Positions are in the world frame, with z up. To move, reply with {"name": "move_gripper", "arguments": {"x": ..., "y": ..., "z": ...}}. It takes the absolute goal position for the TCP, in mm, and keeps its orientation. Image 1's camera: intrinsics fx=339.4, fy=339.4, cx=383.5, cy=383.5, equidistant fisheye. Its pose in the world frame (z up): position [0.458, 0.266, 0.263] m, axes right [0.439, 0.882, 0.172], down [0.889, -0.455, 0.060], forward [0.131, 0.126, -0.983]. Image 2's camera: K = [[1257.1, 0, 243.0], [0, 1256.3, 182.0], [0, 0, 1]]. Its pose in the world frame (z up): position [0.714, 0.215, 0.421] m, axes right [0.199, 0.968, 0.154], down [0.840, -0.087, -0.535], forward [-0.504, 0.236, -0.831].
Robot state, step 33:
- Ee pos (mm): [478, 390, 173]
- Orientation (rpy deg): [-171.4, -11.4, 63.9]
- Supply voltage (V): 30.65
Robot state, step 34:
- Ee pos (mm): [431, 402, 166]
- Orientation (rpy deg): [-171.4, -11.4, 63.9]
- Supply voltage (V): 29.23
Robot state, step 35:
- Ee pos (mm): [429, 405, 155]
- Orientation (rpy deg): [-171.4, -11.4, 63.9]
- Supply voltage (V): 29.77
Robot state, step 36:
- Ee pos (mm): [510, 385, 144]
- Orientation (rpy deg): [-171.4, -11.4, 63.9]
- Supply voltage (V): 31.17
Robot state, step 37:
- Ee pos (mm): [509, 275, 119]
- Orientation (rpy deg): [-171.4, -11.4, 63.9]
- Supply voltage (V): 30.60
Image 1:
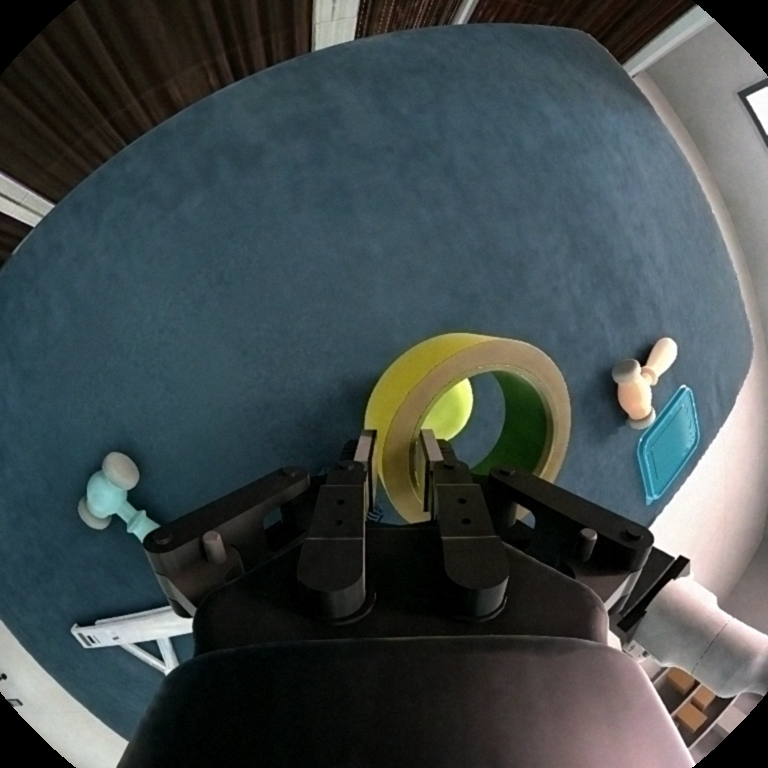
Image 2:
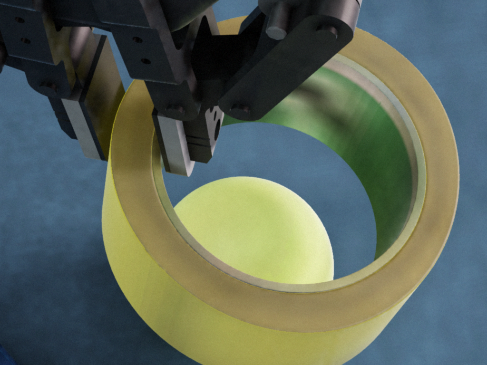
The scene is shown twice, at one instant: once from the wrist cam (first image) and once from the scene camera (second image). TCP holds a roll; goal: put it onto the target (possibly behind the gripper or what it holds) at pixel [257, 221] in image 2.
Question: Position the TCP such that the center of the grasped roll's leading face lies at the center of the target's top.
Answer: {"name": "move_gripper", "arguments": {"x": 501, "y": 276, "z": 108}}
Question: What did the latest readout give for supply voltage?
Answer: 30.60 V
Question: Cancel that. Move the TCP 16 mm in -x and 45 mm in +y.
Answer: {"name": "move_gripper", "arguments": {"x": 493, "y": 320, "z": 119}}
